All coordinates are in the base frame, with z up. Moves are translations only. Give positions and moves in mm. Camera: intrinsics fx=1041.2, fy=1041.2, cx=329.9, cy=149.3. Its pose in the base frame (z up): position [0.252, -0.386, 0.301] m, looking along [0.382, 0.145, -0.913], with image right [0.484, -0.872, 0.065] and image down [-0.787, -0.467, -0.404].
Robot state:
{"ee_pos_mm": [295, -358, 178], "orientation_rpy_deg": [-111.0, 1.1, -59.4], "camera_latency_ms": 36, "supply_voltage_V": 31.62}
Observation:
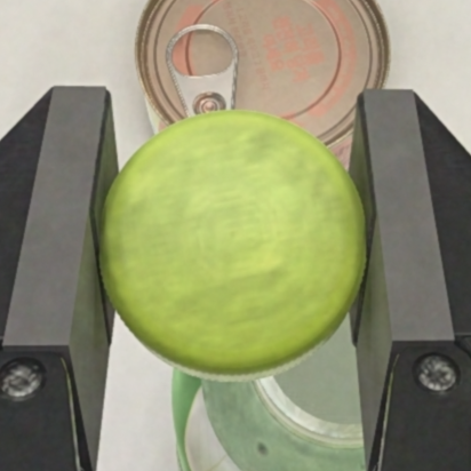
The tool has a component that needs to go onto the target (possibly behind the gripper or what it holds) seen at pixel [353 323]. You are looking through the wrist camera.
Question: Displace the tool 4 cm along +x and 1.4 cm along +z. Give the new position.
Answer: [335, -358, 192]
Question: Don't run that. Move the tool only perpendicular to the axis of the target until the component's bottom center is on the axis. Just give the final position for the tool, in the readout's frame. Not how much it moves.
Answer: [302, -373, 178]
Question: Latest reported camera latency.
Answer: 36 ms
